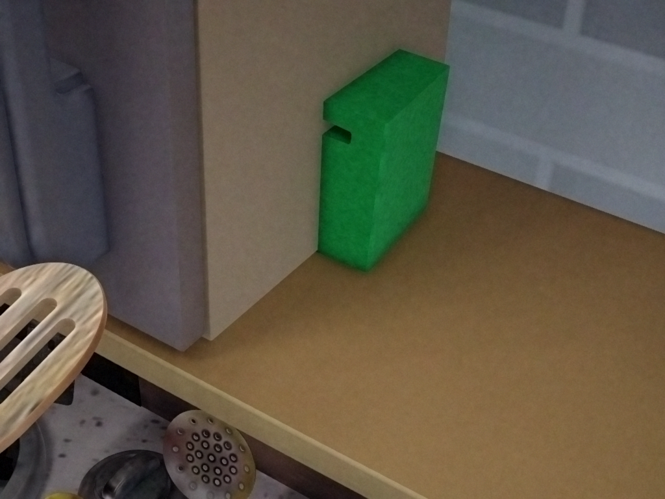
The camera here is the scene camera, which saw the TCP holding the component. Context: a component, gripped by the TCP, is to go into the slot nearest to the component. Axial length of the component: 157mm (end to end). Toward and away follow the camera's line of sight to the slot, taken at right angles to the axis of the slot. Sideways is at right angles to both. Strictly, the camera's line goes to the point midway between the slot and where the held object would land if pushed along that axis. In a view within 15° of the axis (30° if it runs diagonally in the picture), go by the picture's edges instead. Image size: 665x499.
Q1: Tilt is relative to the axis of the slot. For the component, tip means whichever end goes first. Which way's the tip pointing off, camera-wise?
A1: Toward the camera.
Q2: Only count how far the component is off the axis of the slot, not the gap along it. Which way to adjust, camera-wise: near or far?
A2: Near.
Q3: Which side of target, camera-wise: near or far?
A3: Far.
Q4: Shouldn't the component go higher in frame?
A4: No
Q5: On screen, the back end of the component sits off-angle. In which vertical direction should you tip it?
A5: Up
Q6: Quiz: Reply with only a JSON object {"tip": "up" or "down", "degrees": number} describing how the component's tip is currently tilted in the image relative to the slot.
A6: {"tip": "up", "degrees": 6}
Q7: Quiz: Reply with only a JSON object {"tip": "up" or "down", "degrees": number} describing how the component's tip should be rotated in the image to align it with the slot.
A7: {"tip": "down", "degrees": 6}
